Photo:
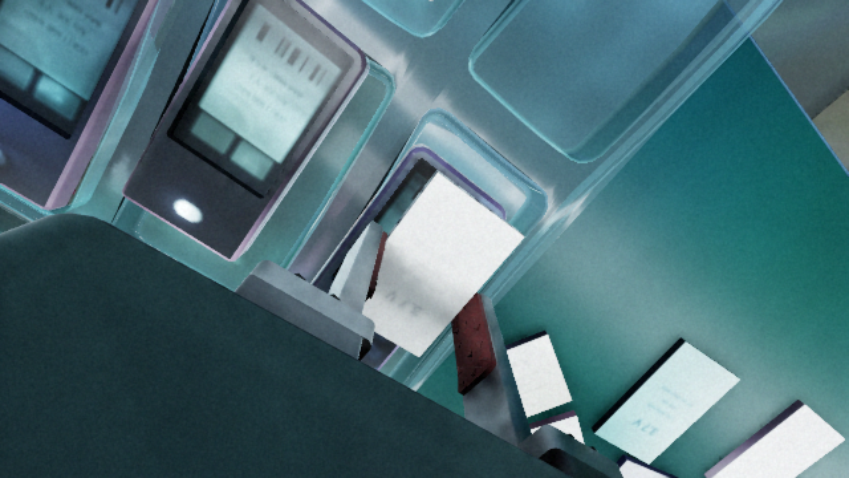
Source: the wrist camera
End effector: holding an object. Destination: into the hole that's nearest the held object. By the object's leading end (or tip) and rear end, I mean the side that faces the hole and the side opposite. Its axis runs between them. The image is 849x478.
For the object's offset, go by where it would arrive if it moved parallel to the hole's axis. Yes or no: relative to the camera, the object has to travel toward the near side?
Yes
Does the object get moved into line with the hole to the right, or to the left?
left
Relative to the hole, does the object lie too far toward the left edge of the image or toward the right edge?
It lies too far toward the right edge.
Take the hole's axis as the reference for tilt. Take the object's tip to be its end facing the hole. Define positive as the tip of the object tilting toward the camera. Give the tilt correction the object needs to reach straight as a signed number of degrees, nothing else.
-3
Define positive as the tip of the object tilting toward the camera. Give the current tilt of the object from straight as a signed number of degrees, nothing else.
3
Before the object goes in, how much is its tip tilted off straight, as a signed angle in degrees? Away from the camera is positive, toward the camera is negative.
-3°
